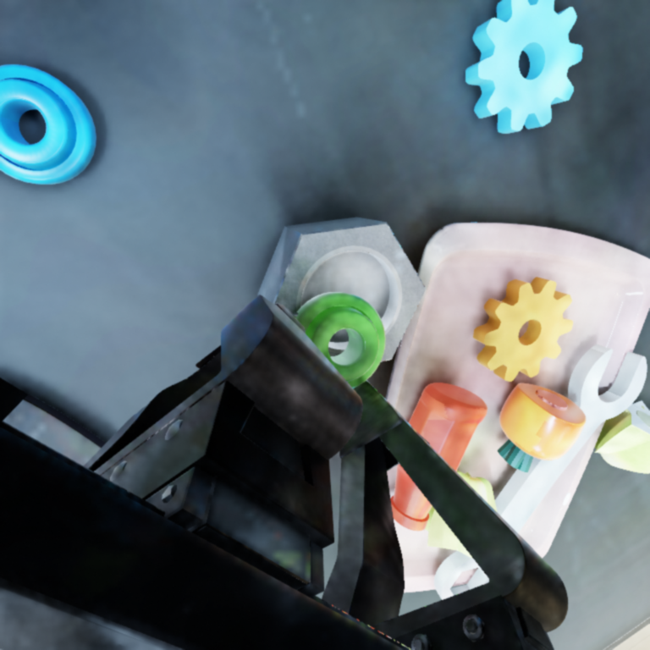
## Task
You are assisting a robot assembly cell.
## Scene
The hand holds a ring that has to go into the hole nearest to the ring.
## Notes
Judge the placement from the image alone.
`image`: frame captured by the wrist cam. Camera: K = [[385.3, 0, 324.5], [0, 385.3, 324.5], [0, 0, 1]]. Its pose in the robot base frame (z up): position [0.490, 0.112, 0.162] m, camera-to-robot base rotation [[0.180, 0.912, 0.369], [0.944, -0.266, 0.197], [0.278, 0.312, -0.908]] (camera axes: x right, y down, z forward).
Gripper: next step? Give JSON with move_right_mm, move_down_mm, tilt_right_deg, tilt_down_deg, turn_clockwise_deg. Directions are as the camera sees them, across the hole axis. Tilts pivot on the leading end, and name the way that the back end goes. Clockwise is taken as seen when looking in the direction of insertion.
{"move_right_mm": 9.7, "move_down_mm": -11.0, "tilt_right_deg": -3, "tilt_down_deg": 10, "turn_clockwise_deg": 0}

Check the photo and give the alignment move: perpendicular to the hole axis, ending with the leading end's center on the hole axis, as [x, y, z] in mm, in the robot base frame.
[-8.9, 11.6, 0.0]

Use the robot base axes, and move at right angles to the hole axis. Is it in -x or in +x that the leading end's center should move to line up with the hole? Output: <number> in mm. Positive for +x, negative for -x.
-9

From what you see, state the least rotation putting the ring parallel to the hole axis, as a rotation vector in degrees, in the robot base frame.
[5, 9, 0]

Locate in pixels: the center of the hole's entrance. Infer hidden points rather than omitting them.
(351, 302)

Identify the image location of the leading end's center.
(332, 340)

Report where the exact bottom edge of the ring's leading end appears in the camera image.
(335, 387)

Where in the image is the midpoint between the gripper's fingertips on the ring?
(322, 350)

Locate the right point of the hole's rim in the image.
(398, 298)

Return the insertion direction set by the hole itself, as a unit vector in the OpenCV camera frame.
[-0.28, -0.31, 0.91]

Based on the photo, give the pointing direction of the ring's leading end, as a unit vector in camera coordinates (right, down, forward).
[-0.32, -0.14, 0.94]

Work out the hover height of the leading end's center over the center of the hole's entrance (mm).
9 mm

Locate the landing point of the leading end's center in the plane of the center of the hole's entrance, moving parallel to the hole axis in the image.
(326, 332)

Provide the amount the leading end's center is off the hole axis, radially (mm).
15 mm
